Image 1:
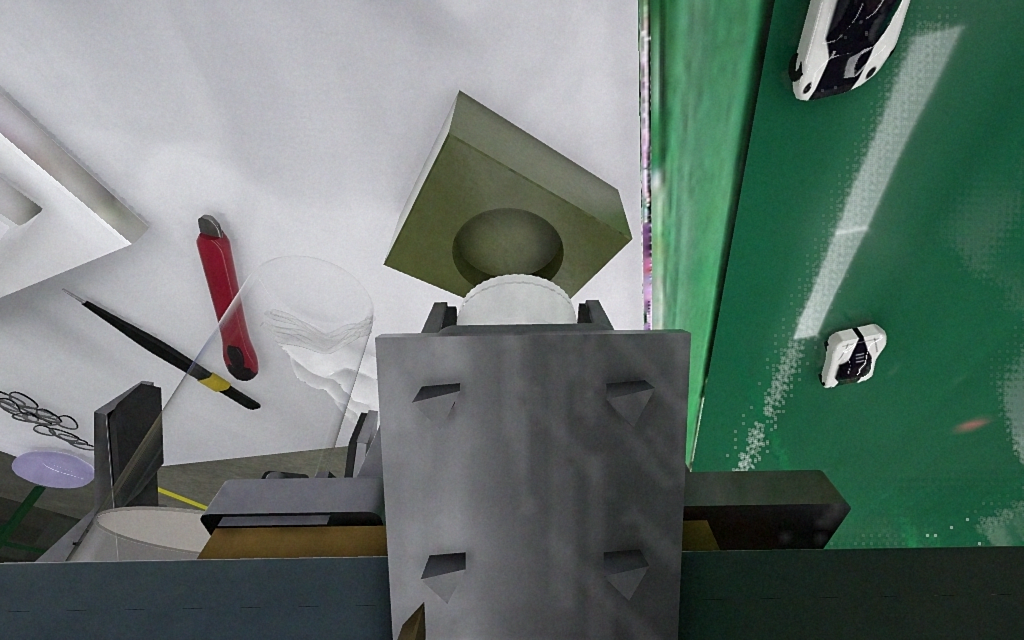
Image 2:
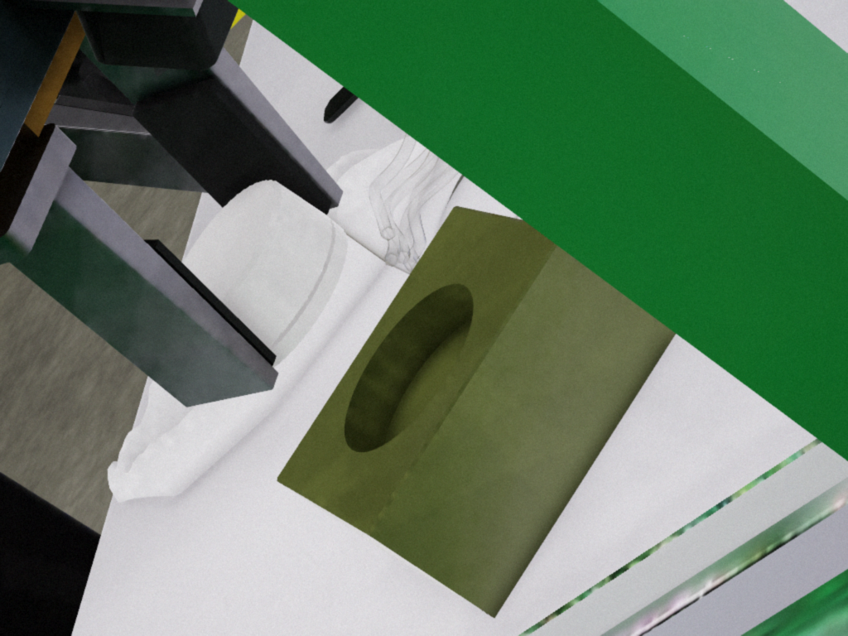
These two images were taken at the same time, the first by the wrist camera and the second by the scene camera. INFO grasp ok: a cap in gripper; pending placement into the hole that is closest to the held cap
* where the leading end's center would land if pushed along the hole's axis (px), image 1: (516, 257)
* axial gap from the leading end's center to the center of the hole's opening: 30.6 mm
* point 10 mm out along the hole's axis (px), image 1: (507, 273)
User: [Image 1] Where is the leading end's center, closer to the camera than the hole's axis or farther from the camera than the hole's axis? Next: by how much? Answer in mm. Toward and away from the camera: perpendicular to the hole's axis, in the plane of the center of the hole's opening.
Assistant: 0.7 mm farther
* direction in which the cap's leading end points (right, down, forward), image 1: [-0.01, -0.74, 0.67]
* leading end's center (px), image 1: (516, 317)
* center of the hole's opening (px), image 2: (407, 367)
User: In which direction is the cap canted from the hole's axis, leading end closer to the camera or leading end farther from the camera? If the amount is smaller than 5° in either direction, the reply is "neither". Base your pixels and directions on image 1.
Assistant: neither
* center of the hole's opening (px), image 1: (507, 256)
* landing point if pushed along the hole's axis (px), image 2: (401, 380)
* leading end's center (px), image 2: (289, 303)
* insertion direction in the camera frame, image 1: [0.01, -0.75, 0.66]
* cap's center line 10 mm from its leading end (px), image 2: (251, 277)
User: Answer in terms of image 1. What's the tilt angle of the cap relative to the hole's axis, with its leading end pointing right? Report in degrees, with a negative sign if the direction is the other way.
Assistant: -1.2
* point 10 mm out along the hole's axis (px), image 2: (371, 342)
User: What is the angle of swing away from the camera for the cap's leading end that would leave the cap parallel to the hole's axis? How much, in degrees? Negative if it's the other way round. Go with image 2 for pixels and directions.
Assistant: -1.5
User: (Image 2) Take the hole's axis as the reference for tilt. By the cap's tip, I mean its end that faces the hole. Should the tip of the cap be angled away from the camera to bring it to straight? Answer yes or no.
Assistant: no
